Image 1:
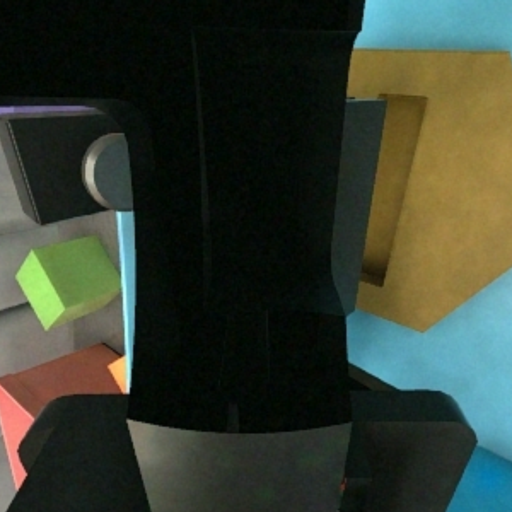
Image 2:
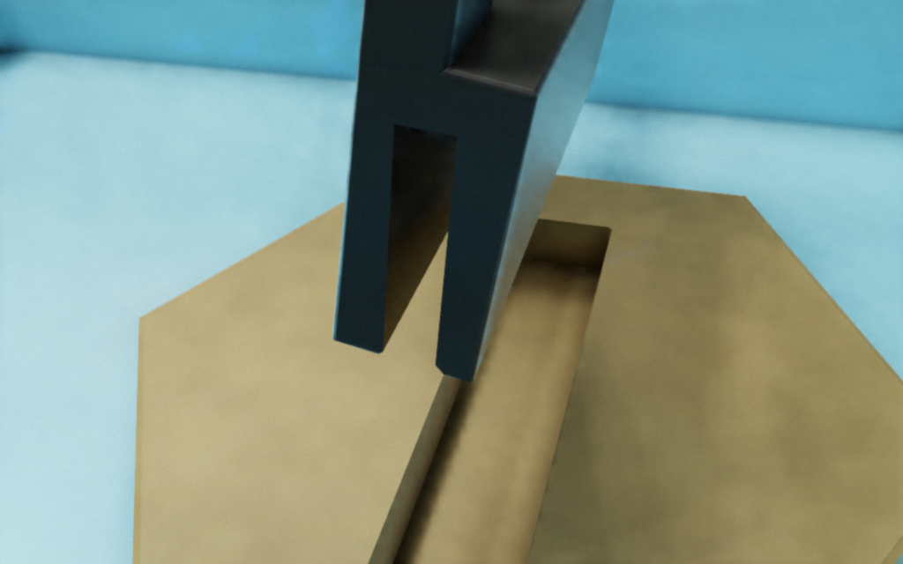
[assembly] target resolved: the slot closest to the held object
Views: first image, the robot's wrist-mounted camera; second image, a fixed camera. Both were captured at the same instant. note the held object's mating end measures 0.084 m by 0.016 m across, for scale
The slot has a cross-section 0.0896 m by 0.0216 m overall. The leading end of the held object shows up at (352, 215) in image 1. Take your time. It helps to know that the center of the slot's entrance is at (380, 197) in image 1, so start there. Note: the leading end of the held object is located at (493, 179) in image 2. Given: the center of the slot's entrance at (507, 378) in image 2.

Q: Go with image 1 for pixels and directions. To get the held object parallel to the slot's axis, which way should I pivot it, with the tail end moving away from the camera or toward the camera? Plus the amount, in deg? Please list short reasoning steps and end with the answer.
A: Leading end at (352, 215)
50 mm back along its center line: (260, 253)
If it were straight, that would be at (285, 244)
The difference has a component of 28.9 px away from the camera
At about 2.69 px/mm, that's 28.9 / 2.69 = 10.7 mm
Its tail end leans asin(10.7 / 50) = 12° that way, so its leading end points toward the camera
So: toward, 12°
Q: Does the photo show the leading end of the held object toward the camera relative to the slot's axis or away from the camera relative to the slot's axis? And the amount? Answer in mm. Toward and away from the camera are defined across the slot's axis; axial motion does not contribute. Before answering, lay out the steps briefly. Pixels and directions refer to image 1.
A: Image 1: leading end at (352, 215), slot at (380, 197)
Image 2: leading end at (493, 179), slot at (507, 378)
Let g be the gap along the axis, d the offset away from image 1's camera, and s the offset downward in image 1
s ≈ 2.2 mm
In image 1 it looks 12.5 mm out along the axis: 0.33 g + 0.94 d - 0.02 s = 12.5
In image 2 it looks 28.2 mm out along the axis: 0.68 g + 0.24 d + 0.69 s = 28.2
Solving: g = 39.4 mm, d = -0.5 mm
So: toward, 0.5 mm
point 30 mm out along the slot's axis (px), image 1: (357, 207)
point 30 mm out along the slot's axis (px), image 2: (503, 239)
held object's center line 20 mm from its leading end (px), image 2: (521, 48)
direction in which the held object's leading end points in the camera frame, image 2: [-0.15, 0.78, 0.61]
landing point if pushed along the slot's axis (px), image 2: (500, 370)
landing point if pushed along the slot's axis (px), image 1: (383, 201)
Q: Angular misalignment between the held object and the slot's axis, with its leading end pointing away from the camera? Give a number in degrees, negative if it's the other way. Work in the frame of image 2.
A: -4
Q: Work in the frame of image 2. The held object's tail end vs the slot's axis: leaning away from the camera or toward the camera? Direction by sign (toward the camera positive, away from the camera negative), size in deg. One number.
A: -4
